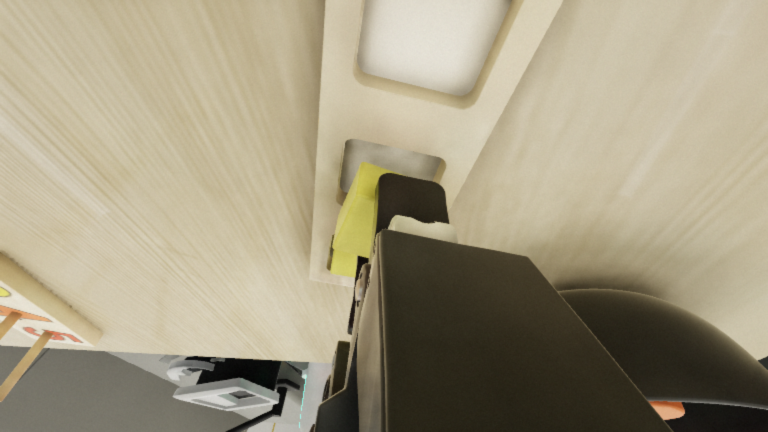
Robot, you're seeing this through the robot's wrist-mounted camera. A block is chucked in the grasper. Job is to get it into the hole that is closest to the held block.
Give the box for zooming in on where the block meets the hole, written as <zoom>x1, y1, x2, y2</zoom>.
<zoom>290, 80, 470, 260</zoom>
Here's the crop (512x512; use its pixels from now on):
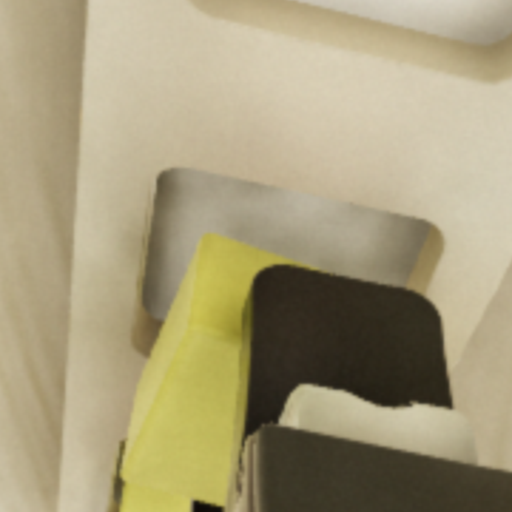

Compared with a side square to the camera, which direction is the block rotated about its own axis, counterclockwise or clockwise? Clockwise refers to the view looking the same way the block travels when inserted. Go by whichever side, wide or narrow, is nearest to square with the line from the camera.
Clockwise

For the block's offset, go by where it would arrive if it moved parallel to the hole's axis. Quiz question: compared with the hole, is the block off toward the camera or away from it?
Away from it

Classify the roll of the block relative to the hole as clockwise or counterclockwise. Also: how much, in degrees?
Clockwise, 10°

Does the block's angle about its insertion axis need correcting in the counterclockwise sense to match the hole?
Yes.

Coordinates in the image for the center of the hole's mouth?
[276, 297]

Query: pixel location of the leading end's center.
[274, 345]

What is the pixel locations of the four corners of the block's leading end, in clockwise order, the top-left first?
[204, 225], [429, 302], [329, 440], [136, 384]

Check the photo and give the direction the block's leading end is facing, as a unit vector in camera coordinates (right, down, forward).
[0.05, -0.74, 0.68]

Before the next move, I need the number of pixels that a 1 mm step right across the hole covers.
7.6

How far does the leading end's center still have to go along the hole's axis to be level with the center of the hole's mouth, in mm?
1.4 mm

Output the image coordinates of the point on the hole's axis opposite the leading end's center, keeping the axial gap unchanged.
[276, 304]

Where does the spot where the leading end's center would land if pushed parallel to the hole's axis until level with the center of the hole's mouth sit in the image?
[275, 338]
